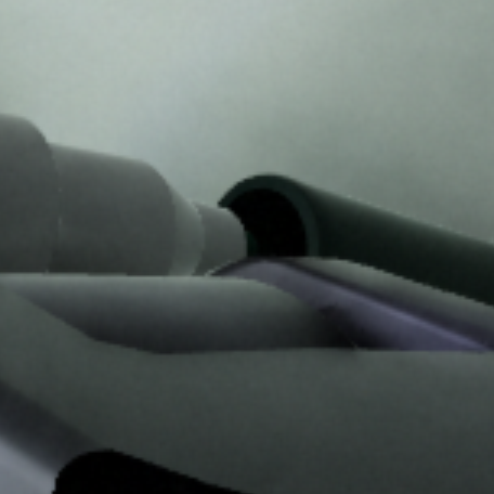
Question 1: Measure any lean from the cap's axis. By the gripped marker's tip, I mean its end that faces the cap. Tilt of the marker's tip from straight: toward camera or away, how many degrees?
Away, 3°
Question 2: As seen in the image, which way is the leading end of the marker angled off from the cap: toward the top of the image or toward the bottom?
top
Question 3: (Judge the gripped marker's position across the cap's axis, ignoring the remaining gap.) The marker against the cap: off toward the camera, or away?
toward the camera
